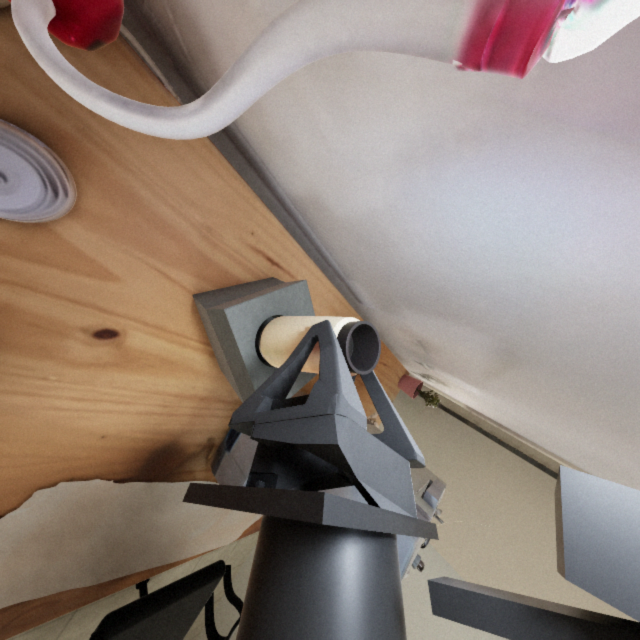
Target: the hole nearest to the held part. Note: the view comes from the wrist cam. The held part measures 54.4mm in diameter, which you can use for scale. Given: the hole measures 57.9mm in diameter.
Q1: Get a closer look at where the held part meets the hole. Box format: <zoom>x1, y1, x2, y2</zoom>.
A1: <zoom>210, 260, 430, 480</zoom>
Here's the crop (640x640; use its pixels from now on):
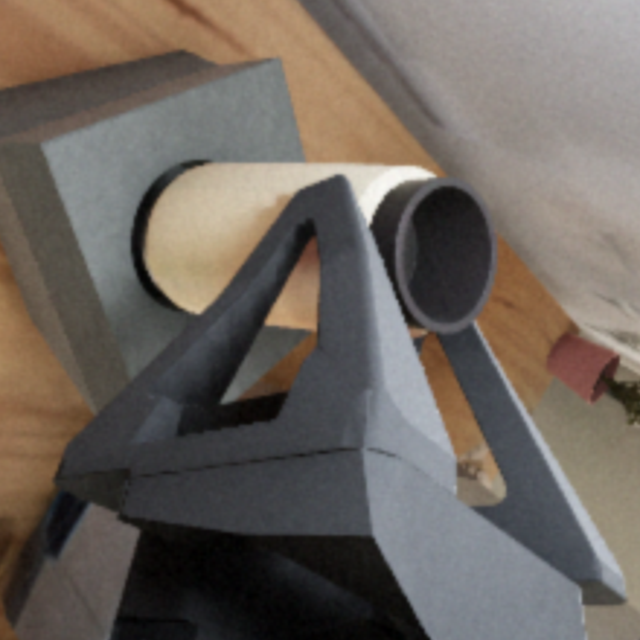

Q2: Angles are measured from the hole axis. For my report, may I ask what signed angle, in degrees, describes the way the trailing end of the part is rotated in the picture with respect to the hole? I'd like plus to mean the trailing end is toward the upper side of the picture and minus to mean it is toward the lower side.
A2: +2°

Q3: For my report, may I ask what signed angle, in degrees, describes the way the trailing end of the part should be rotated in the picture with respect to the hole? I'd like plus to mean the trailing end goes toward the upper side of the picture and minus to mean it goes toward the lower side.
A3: -2°

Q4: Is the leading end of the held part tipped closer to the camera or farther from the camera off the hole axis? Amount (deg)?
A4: 11° farther

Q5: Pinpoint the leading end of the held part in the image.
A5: [209, 238]

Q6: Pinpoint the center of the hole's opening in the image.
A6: [198, 235]

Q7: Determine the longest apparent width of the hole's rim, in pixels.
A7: 154

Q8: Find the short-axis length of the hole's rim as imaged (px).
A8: 121

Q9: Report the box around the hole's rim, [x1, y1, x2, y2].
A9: [131, 160, 254, 312]

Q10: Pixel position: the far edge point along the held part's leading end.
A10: [267, 246]

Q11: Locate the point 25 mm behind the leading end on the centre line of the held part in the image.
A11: [245, 240]

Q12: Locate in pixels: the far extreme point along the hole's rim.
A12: [253, 244]

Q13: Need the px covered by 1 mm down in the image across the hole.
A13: 2.6

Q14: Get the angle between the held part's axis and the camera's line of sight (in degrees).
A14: 28

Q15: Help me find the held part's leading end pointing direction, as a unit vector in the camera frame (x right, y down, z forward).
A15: [-0.62, 0.05, 0.78]

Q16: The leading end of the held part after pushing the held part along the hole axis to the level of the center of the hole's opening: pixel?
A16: [195, 235]

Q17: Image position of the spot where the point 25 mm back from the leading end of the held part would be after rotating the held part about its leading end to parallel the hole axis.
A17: [255, 245]
